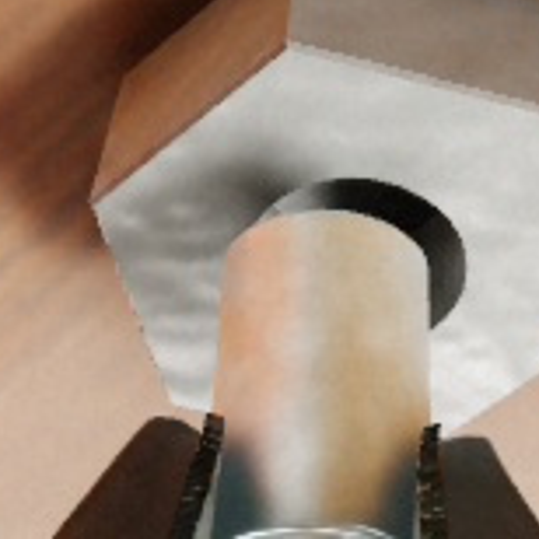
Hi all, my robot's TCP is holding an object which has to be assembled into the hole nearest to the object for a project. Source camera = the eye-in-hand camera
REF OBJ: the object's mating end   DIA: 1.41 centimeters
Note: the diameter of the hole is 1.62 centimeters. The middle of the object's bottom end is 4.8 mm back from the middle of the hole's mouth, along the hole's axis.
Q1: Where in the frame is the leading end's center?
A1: [326, 262]
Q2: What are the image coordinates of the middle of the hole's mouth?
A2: [355, 268]
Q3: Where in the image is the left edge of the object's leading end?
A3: [224, 258]
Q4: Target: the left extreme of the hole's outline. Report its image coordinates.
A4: [242, 263]
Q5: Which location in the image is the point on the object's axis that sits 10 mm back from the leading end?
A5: [319, 400]
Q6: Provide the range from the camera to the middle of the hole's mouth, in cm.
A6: 11.7 cm
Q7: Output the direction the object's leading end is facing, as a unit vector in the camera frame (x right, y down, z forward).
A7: [0.01, -0.70, 0.71]
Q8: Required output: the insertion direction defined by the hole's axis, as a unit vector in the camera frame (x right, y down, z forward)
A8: [0.00, -0.45, 0.90]
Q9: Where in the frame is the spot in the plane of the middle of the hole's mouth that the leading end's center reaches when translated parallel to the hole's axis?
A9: [328, 216]
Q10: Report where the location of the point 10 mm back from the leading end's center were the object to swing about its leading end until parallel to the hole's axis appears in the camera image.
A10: [320, 369]
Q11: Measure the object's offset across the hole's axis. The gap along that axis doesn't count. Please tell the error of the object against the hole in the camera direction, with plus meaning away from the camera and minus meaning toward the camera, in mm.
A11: -5 mm
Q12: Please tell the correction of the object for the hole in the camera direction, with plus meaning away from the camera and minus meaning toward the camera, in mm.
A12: +5 mm
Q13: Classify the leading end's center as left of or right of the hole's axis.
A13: left
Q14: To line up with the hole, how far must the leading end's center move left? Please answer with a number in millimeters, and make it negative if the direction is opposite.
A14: -2
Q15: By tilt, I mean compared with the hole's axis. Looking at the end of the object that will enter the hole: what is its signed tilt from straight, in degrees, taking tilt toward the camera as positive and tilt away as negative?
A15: 18°
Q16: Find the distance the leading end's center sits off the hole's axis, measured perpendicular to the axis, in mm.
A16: 5 mm
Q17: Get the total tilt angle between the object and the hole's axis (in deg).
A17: 18°
